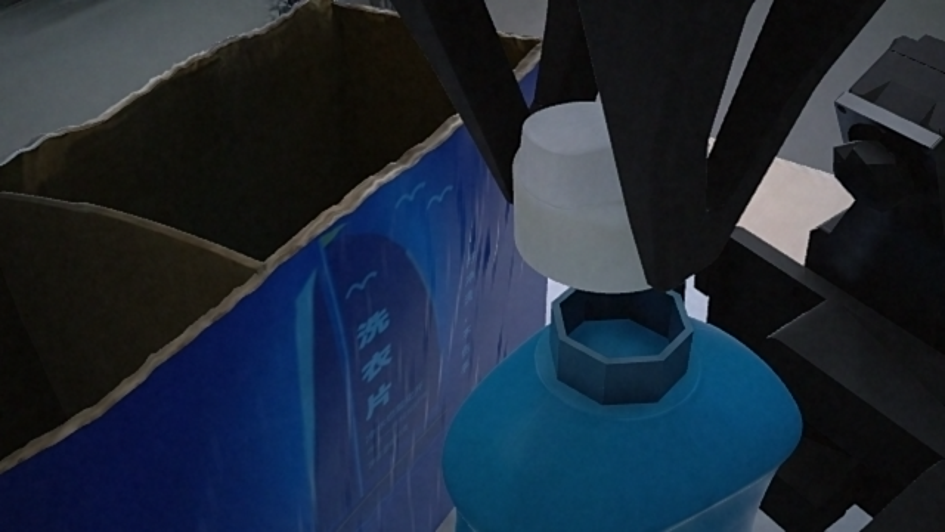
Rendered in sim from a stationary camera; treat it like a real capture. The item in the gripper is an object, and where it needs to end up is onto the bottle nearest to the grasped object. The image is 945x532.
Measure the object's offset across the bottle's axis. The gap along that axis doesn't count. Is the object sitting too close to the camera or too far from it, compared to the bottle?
Too close
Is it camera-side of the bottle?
Yes.
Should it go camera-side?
No.
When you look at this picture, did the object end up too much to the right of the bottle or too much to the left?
left
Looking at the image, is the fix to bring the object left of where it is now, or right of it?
The fix is to bring it right.
